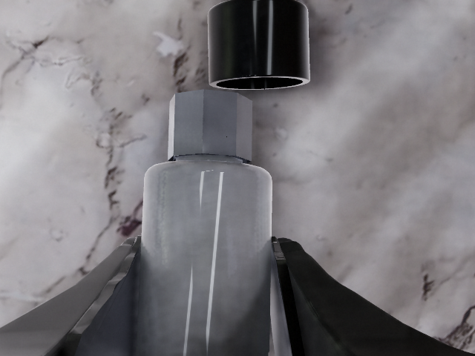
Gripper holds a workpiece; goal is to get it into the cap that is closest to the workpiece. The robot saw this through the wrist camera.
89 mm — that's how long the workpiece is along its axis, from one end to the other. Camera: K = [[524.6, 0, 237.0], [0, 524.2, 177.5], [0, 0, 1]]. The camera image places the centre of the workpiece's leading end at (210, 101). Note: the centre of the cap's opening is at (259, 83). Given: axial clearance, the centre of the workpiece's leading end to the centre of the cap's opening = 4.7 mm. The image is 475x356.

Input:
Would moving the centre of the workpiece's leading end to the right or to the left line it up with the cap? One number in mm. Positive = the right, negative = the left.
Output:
13.6
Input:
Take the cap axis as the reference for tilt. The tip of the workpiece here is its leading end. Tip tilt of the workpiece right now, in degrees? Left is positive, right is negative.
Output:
-3.0°
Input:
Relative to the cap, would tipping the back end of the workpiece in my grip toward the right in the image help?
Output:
Yes
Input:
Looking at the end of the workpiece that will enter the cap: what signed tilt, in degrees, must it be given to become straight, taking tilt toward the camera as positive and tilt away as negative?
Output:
10.1°
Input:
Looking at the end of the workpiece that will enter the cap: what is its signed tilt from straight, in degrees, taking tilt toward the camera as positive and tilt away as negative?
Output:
-10.1°
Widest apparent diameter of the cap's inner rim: 87 px
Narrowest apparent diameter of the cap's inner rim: 12 px
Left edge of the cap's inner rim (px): (215, 84)
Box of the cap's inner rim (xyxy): [216, 77, 303, 88]
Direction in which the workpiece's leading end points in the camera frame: [0.02, -0.99, 0.13]
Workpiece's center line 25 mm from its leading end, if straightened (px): (213, 192)
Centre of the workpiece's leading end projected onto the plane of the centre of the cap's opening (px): (210, 83)
